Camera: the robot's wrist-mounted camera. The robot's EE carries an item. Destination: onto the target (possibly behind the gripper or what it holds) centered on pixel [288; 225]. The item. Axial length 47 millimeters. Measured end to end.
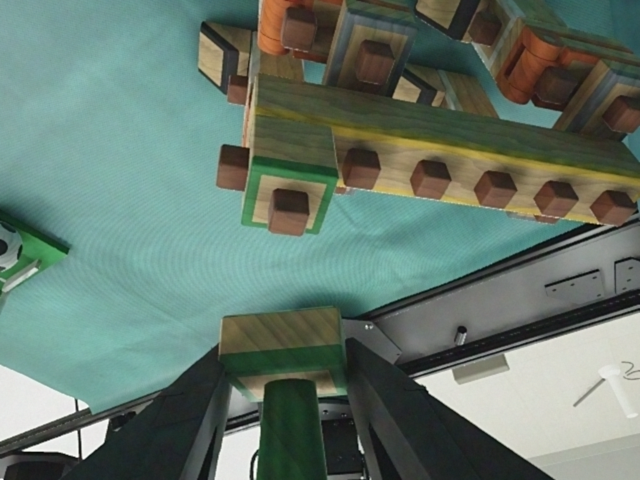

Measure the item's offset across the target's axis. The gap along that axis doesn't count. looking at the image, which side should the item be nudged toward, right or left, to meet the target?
right

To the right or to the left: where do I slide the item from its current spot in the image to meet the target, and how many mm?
To the right, 1 mm

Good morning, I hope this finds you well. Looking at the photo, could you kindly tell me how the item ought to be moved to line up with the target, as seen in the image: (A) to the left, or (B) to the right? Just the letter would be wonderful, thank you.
B

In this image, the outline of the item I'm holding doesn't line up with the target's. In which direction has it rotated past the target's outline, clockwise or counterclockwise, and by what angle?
Counterclockwise, 21°.

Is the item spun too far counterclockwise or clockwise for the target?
Counterclockwise

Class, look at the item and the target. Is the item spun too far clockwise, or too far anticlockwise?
anticlockwise

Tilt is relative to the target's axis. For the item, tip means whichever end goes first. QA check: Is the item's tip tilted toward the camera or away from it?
The tip is tilted 11° toward the camera.

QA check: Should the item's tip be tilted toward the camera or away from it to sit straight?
The tip should be tilted 11° away from the camera.

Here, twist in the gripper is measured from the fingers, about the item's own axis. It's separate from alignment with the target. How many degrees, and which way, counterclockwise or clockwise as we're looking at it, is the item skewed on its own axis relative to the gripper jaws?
13 degrees counterclockwise

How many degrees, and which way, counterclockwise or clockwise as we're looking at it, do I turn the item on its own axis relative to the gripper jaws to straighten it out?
13 degrees clockwise

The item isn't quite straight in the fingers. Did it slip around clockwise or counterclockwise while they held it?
It slipped around counterclockwise, 13 degrees.

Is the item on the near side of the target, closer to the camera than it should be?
Yes

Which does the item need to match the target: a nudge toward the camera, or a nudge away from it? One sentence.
It needs a nudge away from the camera.
